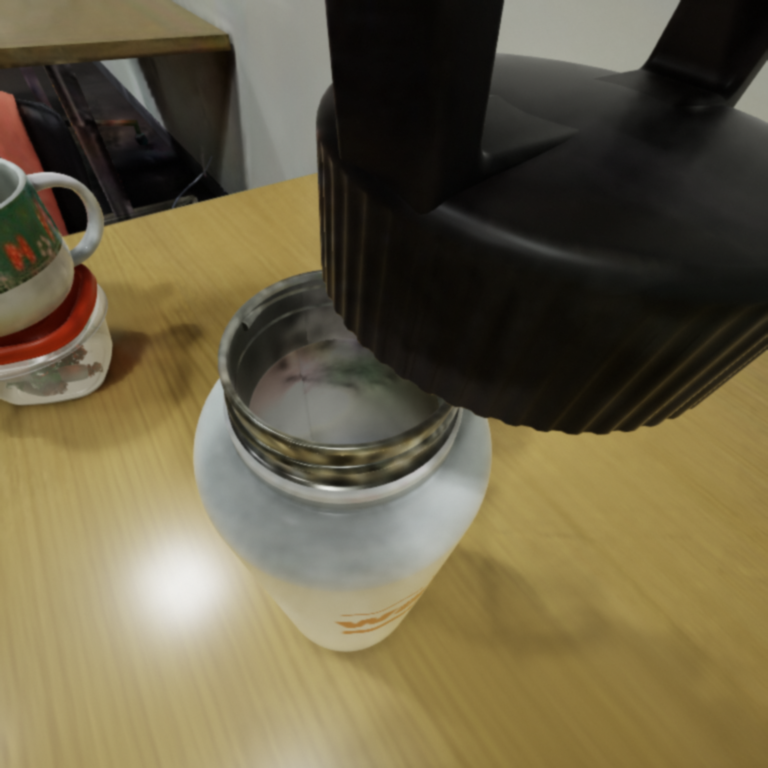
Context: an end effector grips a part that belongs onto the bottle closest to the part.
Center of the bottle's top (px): [345, 342]
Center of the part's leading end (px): [515, 271]
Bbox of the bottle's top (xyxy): [216, 267, 468, 451]
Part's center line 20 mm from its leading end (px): [567, 147]
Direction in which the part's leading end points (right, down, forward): [-0.09, 0.62, 0.78]
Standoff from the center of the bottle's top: 26.9 mm
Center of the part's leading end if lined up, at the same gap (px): [343, 239]
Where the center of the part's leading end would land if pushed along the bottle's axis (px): [476, 369]
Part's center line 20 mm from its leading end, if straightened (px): [564, 147]

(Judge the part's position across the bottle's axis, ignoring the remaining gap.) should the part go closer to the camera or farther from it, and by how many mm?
farther from the camera, 1.4 mm

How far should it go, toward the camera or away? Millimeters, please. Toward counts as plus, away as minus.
-1.4 mm

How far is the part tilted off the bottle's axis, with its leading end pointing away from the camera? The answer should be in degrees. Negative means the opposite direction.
-1

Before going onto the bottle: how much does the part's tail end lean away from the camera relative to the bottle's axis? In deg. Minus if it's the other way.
1

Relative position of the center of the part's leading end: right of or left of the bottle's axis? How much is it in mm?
31.4 mm right

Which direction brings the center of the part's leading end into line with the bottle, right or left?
Left
